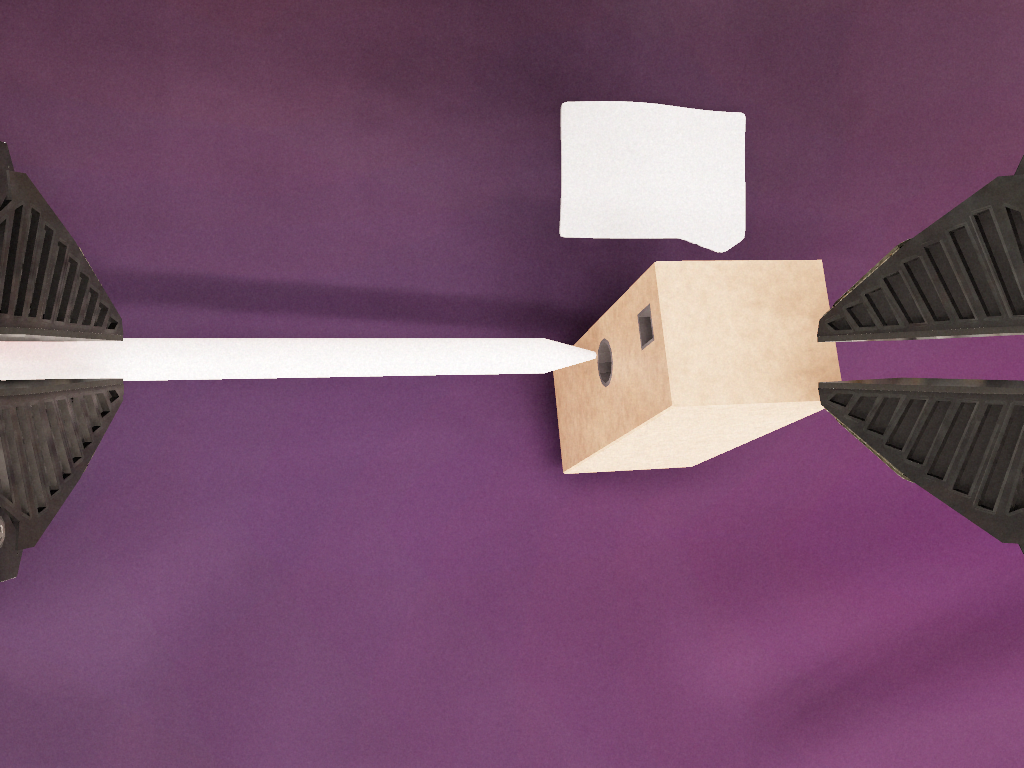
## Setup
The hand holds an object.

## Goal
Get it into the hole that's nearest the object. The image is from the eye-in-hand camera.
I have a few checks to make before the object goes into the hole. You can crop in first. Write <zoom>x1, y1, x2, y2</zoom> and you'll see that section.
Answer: <zoom>500, 280, 650, 430</zoom>
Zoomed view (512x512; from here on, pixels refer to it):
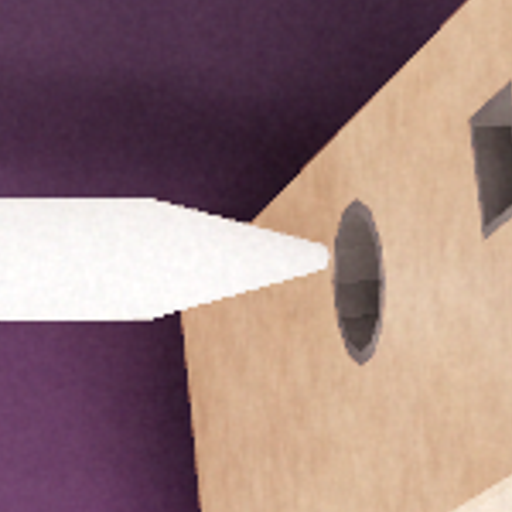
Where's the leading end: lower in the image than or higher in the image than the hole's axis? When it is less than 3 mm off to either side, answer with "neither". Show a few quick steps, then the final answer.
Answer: Leading end at (327, 256), hole at (358, 282)
Gap along the axis ≈ 0.3 mm
Pushed straight in, it lands at (330, 256)
Its miss has a component of 26.3 px toward the top of the picture
Scale that way ≈ 13.71 px/mm
Offset = 26.3 / 13.71 = 1.9 mm
Answer: neither
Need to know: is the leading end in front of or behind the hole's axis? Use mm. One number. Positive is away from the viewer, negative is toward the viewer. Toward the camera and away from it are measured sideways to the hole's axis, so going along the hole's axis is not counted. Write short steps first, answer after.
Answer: Leading end at (327, 256), hole at (358, 282)
Gap along the axis ≈ 0.3 mm
Pushed straight in, it lands at (330, 256)
Its miss has a component of 27.4 px away from the viewer
Scale that way ≈ 4.28 px/mm
Offset = 27.4 / 4.28 = 6.4 mm
Answer: 6.4
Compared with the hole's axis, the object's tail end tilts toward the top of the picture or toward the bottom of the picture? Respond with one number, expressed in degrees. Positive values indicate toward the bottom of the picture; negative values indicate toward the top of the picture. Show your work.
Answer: Leading end at (327, 256)
20 mm back along its center line: (88, 259)
If it were straight, that would be at (63, 264)
The difference has a component of 4.4 px toward the top of the picture
At about 13.92 px/mm, that's 4.4 / 13.92 = 0.3 mm
Its tail end leans asin(0.3 / 20) = 1° that way, so its leading end points toward the bottom of the picture
Answer: -1
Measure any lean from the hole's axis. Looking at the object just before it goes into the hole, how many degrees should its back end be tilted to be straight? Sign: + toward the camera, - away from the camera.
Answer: -14°
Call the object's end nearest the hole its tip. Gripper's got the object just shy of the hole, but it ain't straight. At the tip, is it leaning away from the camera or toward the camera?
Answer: Away
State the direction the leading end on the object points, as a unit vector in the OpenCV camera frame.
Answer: [0.89, -0.02, 0.46]
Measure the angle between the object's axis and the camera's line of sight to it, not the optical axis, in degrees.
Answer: 58 degrees
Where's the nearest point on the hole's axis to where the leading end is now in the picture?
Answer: (355, 282)
